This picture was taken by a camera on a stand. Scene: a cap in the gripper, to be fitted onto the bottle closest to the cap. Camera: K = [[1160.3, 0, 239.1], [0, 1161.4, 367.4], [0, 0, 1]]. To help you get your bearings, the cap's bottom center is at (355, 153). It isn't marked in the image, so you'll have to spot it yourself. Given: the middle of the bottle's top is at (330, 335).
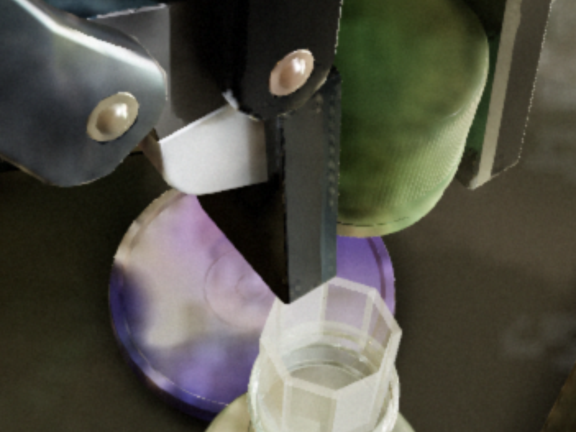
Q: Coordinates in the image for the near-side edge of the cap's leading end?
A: (344, 237)

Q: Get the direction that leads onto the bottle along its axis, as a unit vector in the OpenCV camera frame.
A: [0.01, 0.43, 0.90]

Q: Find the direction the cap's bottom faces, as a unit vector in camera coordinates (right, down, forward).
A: [-0.02, 0.37, 0.93]

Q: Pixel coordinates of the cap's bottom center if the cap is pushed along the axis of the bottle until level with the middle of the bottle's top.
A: (341, 261)

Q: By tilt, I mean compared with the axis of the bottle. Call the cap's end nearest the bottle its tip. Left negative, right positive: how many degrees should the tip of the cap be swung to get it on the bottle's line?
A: 3°

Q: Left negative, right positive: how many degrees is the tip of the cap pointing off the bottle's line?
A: -3°

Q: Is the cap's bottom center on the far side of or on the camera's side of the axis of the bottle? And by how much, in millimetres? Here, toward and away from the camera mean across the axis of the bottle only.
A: Far side, 12.6 mm

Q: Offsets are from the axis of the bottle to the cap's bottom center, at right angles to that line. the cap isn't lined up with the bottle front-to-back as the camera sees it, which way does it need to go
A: forward, toward the camera

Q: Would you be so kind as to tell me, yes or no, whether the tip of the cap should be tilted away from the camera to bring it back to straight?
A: No

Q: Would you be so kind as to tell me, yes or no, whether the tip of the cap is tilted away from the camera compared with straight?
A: Yes
